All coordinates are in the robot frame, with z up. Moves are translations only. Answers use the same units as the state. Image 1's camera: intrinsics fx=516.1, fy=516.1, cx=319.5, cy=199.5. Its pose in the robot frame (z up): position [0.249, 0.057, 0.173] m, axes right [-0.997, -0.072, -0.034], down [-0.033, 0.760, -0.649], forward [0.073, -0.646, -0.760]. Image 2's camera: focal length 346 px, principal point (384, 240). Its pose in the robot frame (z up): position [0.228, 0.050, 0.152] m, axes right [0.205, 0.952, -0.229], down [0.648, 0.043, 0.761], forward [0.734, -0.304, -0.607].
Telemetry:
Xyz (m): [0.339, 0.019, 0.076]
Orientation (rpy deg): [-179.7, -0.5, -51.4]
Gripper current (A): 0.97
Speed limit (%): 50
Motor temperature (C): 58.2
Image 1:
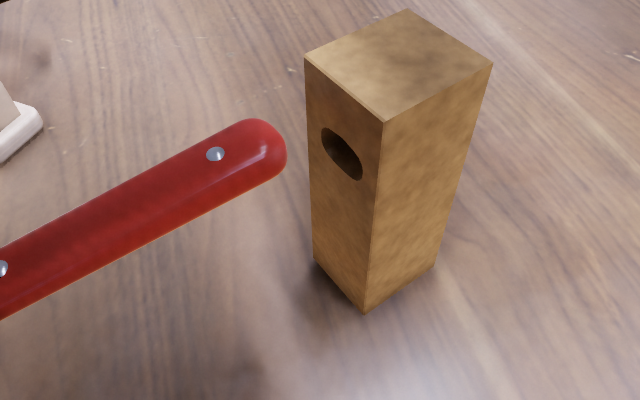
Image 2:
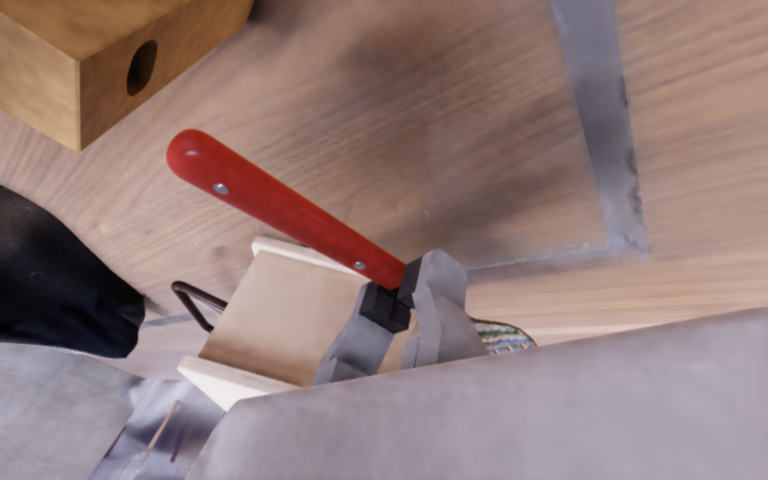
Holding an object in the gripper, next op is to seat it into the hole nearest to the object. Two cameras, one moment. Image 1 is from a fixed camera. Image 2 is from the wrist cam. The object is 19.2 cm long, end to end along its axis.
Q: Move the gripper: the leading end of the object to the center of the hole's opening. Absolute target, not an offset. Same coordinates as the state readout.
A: [0.324, 0.010, 0.062]
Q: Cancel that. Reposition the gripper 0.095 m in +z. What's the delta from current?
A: [0.000, 0.000, 0.095]
